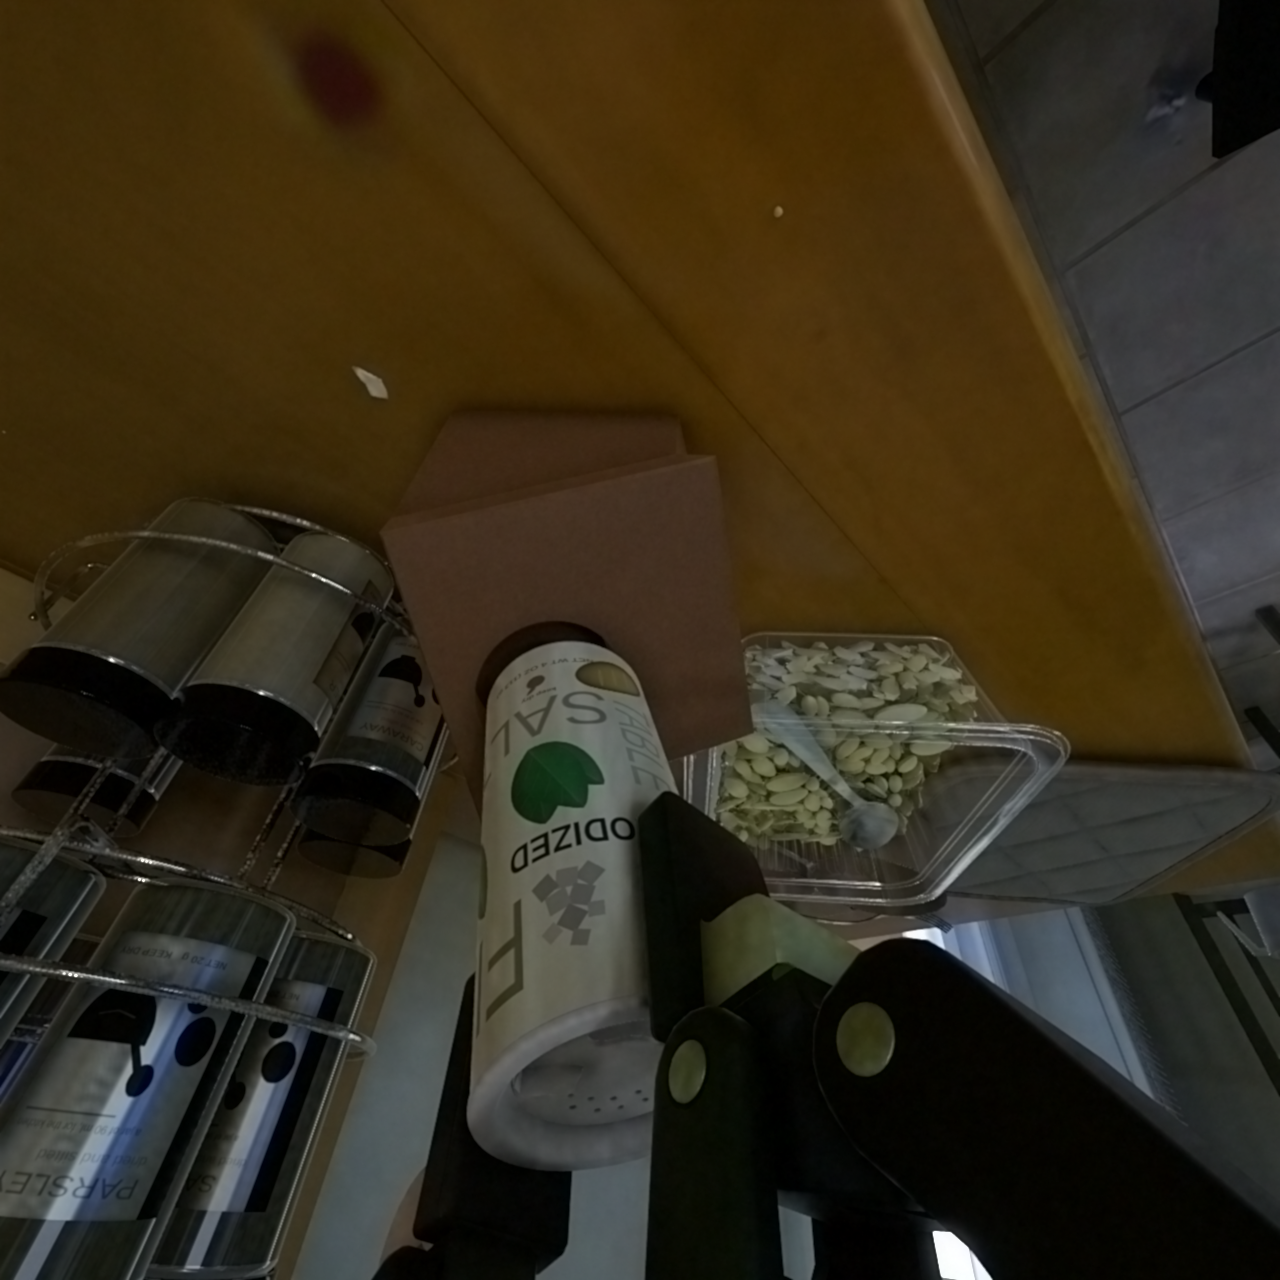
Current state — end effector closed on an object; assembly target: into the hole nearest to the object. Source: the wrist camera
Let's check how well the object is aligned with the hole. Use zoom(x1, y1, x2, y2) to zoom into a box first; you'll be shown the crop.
zoom(280, 610, 930, 1260)
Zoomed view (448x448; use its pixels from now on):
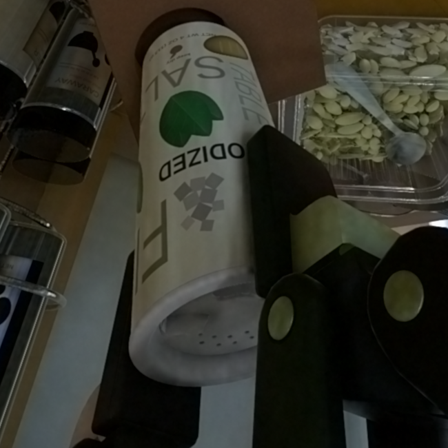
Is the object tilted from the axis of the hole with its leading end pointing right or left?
right
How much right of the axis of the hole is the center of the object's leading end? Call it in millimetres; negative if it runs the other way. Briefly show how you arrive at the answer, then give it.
Leading end at [197, 65], hole at [187, 57]
Gap along the axis ≈ 8.4 mm
Pushed straight in, it lands at [193, 57]
Its miss has a component of 5.3 px right
Scale that way ≈ 2.52 px/mm
Offset = 5.3 / 2.52 = 2.1 mm
=> +2.1
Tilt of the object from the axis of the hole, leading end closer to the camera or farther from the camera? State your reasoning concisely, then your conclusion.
If it were straight, the object would be seen about 26° from end-on
It's seen about 35° from end-on
Its back end leans 35 - 26 = 9° farther from the camera, so its leading end points closer to the camera
=> closer
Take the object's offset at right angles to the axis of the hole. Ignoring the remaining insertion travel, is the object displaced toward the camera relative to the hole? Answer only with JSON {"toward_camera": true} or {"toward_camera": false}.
{"toward_camera": false}
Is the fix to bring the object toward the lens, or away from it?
Toward the lens, 1.0 mm.
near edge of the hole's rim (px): [168, 11]
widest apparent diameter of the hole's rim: 105 px
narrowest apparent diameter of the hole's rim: 94 px
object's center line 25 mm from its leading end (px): [203, 108]
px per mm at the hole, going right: 2.5
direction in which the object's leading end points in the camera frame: [-0.19, -0.47, 0.86]
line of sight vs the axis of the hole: 24°
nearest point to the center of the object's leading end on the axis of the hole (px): [191, 65]
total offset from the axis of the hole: 2.3 mm
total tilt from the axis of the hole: 12°
